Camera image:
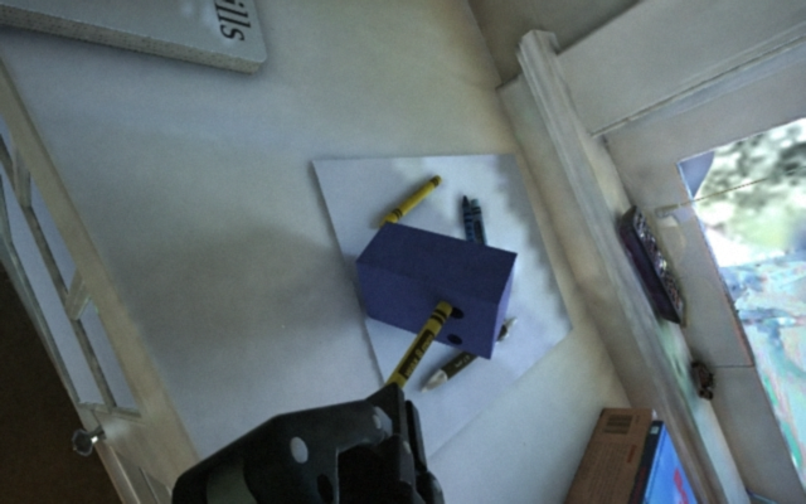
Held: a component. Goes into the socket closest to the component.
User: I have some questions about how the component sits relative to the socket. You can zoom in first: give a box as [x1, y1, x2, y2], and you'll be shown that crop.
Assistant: [370, 250, 500, 380]
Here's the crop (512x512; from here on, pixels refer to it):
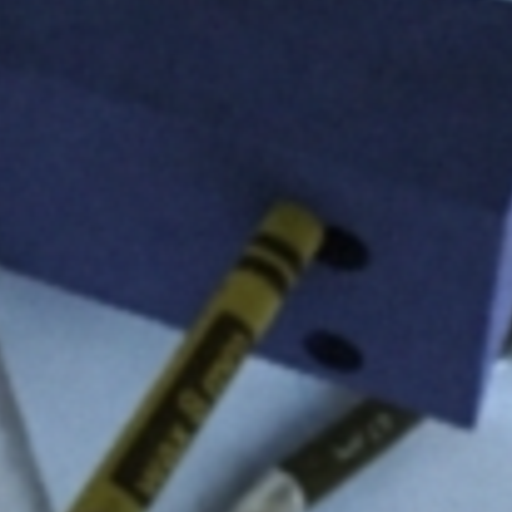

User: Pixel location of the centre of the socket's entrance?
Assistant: [336, 247]

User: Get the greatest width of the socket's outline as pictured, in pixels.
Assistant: 71 px

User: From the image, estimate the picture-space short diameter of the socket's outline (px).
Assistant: 40 px

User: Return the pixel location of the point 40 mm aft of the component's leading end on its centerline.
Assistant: [149, 448]

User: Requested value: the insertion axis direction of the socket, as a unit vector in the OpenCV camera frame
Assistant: [0.42, -0.65, 0.63]

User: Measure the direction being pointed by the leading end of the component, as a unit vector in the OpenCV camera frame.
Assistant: [0.53, -0.65, 0.54]

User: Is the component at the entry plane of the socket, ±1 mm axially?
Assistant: Yes

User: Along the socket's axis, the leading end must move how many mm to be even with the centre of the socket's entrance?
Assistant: 1 mm

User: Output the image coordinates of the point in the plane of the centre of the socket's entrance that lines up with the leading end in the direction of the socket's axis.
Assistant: [301, 217]

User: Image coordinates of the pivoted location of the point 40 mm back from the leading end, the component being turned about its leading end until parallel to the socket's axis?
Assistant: [185, 455]

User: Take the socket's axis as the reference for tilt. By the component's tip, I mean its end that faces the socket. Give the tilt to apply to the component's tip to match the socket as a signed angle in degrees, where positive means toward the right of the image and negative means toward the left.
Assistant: -6°

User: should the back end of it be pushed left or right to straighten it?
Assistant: right

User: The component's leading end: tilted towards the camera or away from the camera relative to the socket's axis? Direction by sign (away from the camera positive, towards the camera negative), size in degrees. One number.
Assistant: -5
